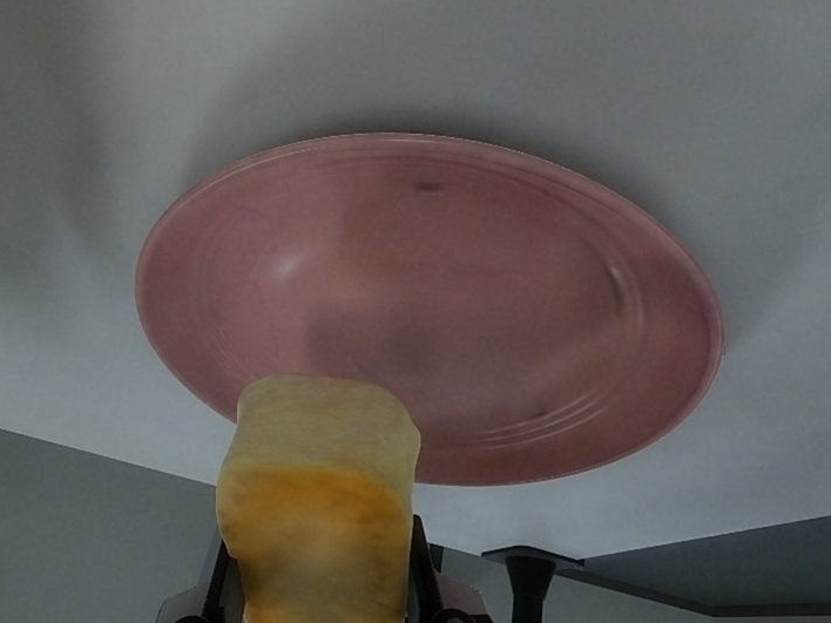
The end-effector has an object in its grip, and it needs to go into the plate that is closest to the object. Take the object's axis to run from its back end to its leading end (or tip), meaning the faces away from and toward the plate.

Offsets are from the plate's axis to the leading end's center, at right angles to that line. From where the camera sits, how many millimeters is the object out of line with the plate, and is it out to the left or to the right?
15.4 mm, to the left
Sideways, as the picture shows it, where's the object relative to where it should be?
Too far left
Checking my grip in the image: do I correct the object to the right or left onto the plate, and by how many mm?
Right, 15.4 mm
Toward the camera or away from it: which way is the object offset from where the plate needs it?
Away
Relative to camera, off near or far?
Far
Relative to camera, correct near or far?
Near
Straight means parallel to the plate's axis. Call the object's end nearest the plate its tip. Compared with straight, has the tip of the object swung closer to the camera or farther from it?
farther
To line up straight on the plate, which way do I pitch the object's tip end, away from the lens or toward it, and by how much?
Toward the lens, 27°
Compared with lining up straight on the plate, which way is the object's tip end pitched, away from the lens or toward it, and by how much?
Away from the lens, 27°
